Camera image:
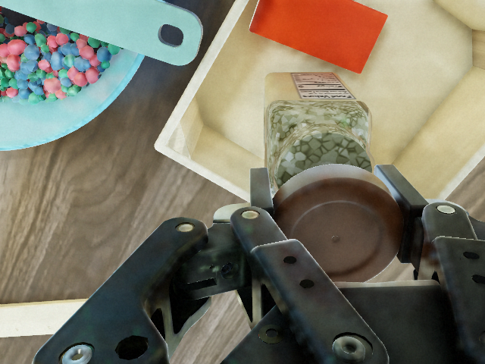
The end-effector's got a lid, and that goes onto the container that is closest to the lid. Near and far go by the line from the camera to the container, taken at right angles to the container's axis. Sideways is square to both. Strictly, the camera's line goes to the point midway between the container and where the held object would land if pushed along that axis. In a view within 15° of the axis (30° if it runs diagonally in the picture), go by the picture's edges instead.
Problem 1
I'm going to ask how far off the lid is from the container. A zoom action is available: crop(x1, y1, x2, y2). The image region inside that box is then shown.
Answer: crop(200, 110, 430, 340)
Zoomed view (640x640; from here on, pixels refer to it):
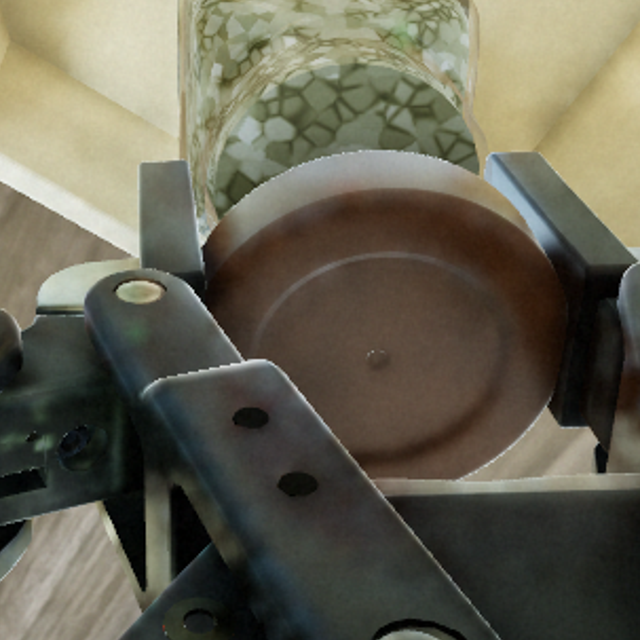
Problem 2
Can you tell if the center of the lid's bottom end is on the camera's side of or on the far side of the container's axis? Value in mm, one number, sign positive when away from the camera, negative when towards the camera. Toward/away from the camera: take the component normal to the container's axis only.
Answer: 12.0
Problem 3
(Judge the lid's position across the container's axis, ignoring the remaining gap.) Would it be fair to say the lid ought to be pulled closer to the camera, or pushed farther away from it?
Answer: pulled
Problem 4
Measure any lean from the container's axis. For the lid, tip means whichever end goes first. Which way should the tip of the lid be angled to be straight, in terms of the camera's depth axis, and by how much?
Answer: Away from the camera, 4°
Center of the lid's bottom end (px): (362, 308)
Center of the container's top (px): (347, 192)
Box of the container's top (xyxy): [203, 57, 491, 317]
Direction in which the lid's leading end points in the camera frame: [0.02, -0.46, 0.89]
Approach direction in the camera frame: [0.03, -0.41, 0.91]
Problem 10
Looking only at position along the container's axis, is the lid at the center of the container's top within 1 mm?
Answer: No
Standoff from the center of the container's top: 8.4 mm
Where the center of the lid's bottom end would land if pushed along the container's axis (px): (351, 277)
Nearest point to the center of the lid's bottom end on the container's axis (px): (357, 220)
